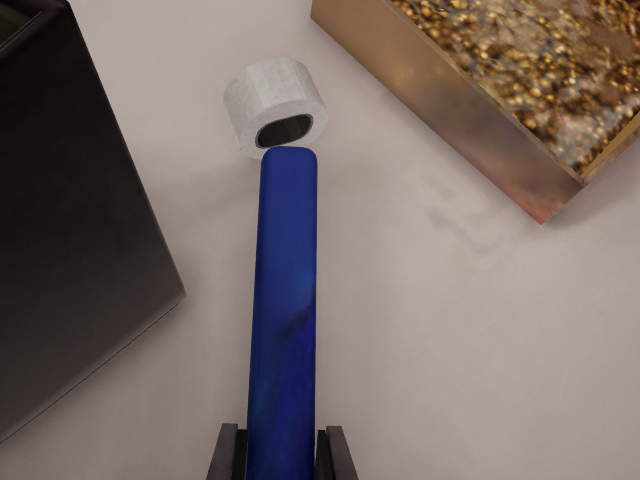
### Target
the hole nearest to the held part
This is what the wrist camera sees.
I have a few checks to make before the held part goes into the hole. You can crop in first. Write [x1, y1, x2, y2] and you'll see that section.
[140, 80, 450, 390]
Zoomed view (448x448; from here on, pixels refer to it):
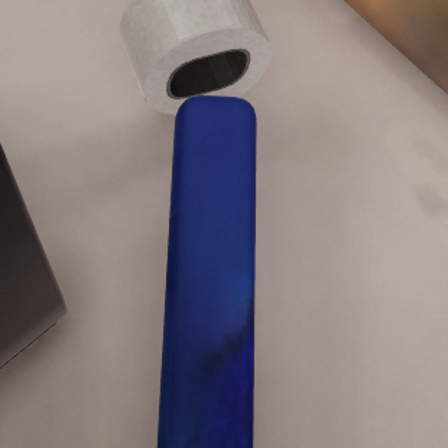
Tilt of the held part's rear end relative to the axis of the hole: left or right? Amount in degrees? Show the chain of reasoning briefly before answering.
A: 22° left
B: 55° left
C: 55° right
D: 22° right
Leading end at [216, 101]
50 mm back along its center line: [209, 307]
If it were straight, that would be at [297, 291]
The difference has a component of 86.7 px left
At about 4.71 px/mm, that's 86.7 / 4.71 = 18.4 mm
Its rear end leans asin(18.4 / 50) = 22° that way, so its leading end points right
Answer: A
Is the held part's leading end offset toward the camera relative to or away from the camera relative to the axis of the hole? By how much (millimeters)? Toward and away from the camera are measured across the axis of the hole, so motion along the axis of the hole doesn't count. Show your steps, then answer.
Leading end at [216, 101], hole at [208, 74]
Gap along the axis ≈ 9.4 mm
Pushed straight in, it lands at [202, 69]
Its miss has a component of 6.9 px toward the camera
Scale that way ≈ 2.28 px/mm
Offset = 6.9 / 2.28 = 3.0 mm
Answer: toward, 3.0 mm
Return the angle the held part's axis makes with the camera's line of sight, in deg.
59°
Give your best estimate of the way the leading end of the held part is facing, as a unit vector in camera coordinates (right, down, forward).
[0.01, -0.93, 0.36]
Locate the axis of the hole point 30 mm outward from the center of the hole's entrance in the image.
[253, 178]
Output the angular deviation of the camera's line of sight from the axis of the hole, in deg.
58°
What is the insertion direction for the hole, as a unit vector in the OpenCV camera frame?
[-0.36, -0.87, 0.34]
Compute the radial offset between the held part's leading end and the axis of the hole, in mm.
3.2 mm
